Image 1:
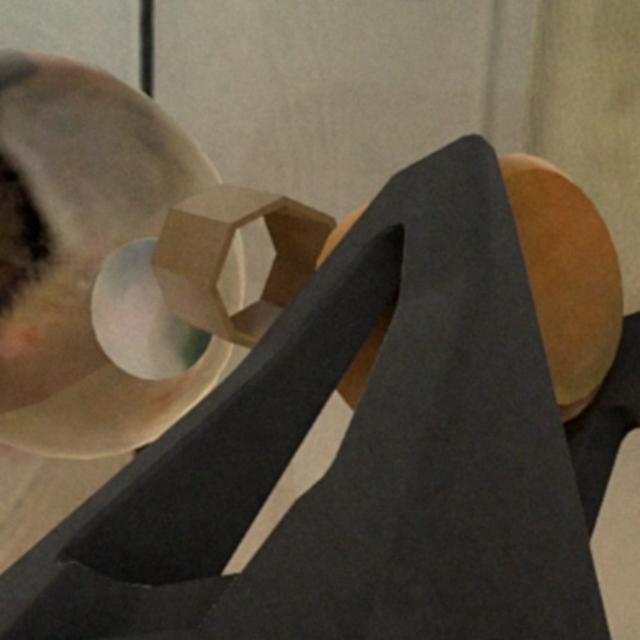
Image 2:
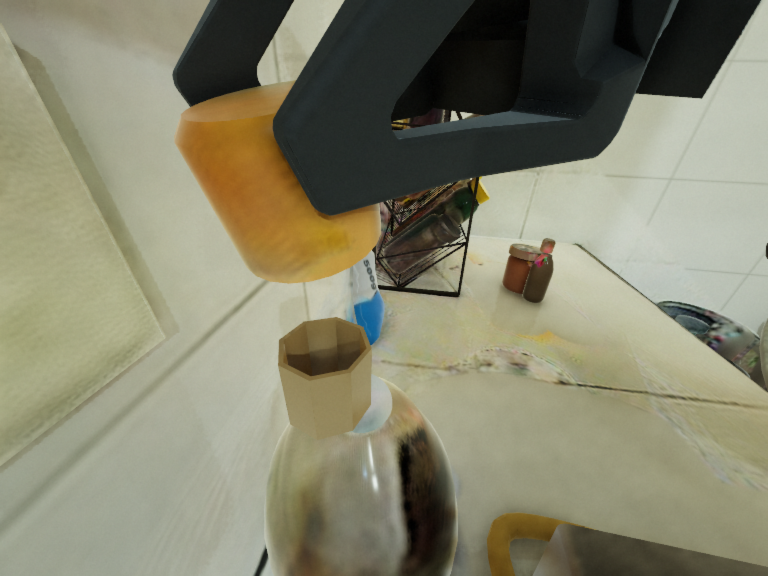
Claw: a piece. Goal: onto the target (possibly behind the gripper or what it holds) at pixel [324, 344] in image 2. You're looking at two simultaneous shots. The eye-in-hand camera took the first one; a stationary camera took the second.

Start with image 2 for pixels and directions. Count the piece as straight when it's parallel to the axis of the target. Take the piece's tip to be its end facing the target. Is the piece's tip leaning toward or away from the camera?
It's leaning away from the camera.

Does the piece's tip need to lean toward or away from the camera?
It needs to lean toward the camera.
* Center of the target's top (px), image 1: (283, 278)
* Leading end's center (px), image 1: (403, 315)
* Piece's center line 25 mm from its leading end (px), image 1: (537, 297)
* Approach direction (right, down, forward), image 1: [-0.55, -0.21, 0.81]
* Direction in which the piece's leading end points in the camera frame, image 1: [-0.63, 0.08, 0.78]
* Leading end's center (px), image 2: (313, 235)
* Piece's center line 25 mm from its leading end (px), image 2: (274, 118)
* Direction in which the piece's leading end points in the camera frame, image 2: [0.11, 0.71, 0.70]
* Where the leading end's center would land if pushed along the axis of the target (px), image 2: (323, 344)
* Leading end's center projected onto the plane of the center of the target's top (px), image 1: (285, 277)

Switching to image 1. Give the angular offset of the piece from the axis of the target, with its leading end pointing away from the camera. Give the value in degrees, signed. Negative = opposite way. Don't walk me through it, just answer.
-1

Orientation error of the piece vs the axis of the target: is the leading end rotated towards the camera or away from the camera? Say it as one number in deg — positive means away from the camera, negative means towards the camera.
-1

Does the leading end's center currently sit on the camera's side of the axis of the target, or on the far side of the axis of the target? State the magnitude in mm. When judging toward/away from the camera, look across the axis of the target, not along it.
Far side, 0.3 mm
